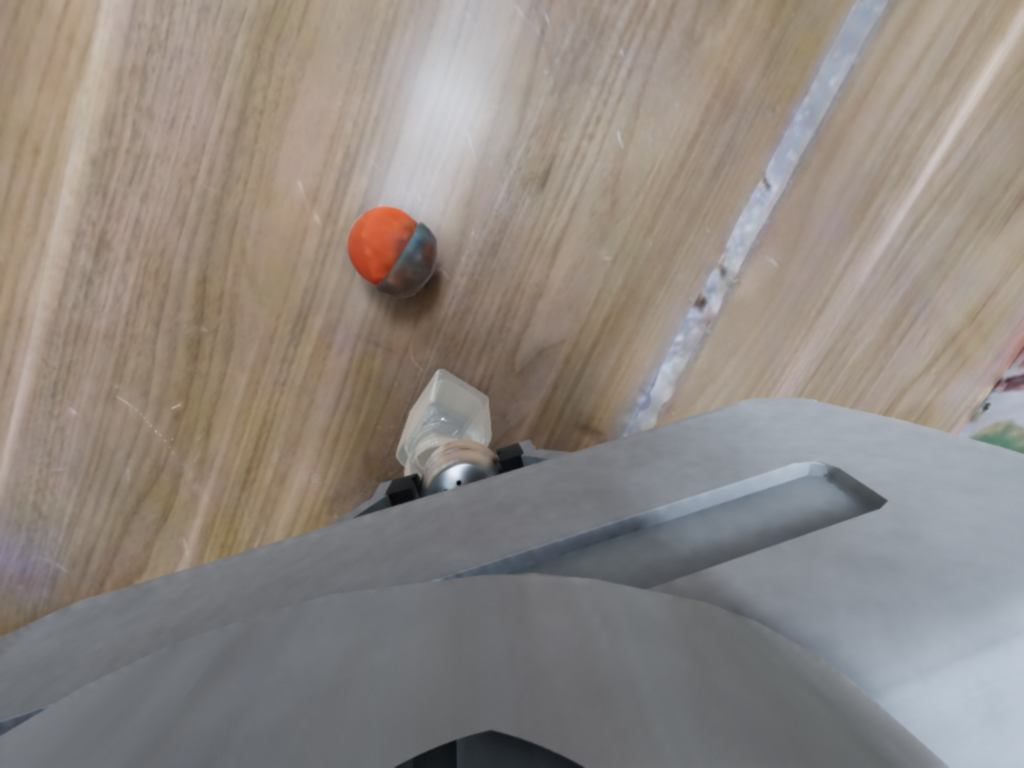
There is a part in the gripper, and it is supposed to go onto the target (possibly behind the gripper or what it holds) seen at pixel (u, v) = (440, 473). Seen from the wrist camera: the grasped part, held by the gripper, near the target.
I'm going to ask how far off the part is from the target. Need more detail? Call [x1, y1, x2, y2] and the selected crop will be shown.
[390, 420, 580, 610]
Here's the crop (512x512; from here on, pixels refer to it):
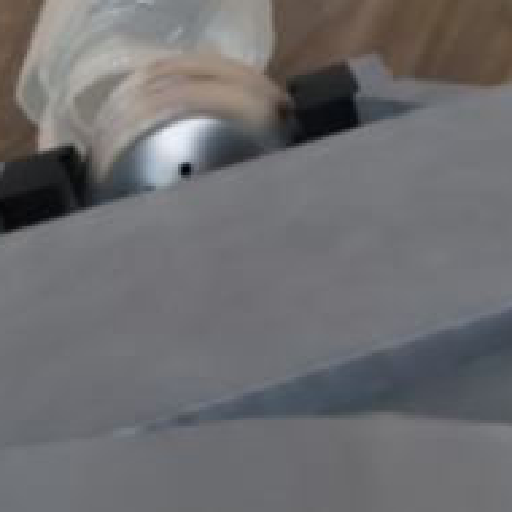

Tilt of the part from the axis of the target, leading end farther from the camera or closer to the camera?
Farther

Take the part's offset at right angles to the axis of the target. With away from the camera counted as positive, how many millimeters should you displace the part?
1.0 mm

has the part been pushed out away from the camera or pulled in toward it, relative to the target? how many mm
pulled in toward the camera, 1.0 mm
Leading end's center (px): (196,156)
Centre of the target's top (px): (137,144)
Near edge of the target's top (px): (142,54)
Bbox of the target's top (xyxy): [38, 55, 232, 227]
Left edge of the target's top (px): (37,140)
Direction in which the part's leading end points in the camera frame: [-0.14, -0.12, 0.98]
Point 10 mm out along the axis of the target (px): (132,176)
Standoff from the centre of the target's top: 5.0 mm
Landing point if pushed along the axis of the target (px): (196,140)
